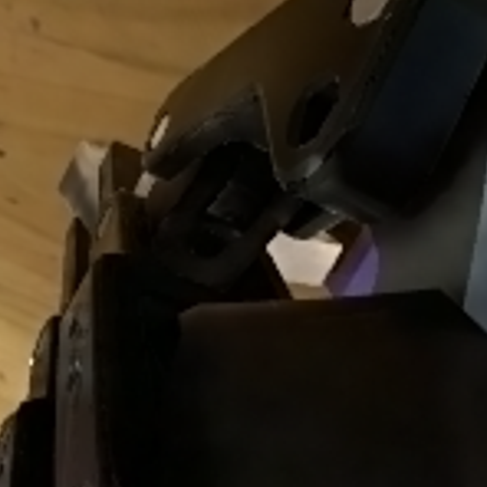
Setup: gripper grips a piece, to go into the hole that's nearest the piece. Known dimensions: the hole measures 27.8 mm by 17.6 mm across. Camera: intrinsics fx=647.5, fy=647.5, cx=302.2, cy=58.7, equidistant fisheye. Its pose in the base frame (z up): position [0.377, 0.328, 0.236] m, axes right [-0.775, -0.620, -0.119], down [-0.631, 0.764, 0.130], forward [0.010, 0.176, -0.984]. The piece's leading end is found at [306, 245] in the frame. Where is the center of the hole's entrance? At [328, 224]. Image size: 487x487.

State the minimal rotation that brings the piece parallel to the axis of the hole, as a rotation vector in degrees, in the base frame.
[-6, 11, 6]
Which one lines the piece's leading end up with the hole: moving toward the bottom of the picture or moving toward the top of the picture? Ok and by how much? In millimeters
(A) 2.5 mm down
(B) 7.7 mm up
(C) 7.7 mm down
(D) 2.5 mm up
B
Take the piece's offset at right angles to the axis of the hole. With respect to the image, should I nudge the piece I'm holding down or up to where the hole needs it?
up
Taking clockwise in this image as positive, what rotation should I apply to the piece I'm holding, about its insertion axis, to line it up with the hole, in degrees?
+7°
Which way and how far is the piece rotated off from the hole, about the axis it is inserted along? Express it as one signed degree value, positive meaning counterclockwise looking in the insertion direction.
+7°
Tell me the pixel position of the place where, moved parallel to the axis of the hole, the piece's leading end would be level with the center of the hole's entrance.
[329, 249]
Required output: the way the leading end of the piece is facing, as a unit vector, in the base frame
[-0.70, -0.01, -0.71]
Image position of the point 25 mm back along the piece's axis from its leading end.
[247, 231]
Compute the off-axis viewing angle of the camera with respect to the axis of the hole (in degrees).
53
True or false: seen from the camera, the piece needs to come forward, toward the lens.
False
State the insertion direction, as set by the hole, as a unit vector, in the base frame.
[-0.82, -0.15, -0.55]
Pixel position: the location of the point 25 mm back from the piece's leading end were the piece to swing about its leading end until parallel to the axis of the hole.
[233, 228]
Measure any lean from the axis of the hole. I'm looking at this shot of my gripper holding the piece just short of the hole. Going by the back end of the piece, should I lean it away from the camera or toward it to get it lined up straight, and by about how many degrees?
Away from the camera, 14°
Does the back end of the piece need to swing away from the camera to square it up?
Yes
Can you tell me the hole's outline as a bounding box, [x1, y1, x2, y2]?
[297, 177, 364, 274]
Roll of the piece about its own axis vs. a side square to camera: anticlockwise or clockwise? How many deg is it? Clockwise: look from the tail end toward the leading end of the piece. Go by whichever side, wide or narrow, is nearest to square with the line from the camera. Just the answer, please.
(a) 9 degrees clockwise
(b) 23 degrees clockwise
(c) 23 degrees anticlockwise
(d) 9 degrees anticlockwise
b
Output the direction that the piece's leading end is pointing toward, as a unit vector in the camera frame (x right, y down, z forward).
[0.63, 0.35, 0.69]
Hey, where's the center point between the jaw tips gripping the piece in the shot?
[131, 205]
